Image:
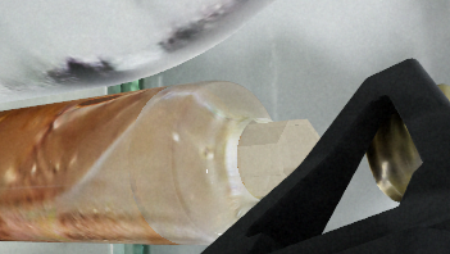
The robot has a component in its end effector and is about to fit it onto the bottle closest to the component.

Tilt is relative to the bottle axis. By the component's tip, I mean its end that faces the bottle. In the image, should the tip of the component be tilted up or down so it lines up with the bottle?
up

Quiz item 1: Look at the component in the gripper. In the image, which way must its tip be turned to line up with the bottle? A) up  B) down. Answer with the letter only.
A
